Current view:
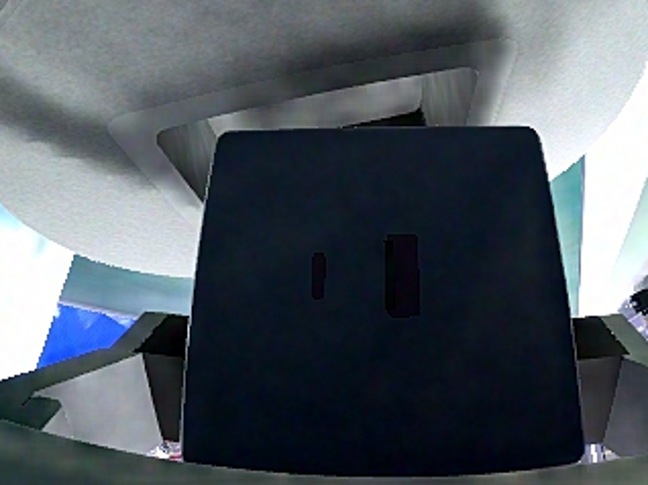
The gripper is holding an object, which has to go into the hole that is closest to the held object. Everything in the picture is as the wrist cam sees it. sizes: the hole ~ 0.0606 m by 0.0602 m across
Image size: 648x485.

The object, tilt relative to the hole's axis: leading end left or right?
Right
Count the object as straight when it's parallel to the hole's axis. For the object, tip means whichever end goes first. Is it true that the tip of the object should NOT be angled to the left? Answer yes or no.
no
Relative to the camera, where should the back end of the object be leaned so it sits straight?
Away from the camera
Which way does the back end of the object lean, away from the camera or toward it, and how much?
Toward the camera, 4 degrees.
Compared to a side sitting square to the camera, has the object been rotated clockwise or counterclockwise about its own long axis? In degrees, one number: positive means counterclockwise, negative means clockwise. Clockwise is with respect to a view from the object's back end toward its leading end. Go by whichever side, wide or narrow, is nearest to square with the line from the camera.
+1
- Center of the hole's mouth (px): (330,172)
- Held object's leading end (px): (379,193)
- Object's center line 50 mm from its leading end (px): (383,434)
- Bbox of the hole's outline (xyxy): [148, 63, 481, 243]
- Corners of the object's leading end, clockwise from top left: (221,123), (533,118), (484,238), (278,241)
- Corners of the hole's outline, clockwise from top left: (148,131), (481,63), (447,197), (235,243)
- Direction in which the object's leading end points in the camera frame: [-0.03, -0.85, 0.52]
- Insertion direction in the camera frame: [-0.24, -0.86, 0.45]
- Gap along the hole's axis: 7.5 mm
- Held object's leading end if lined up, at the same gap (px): (337,203)
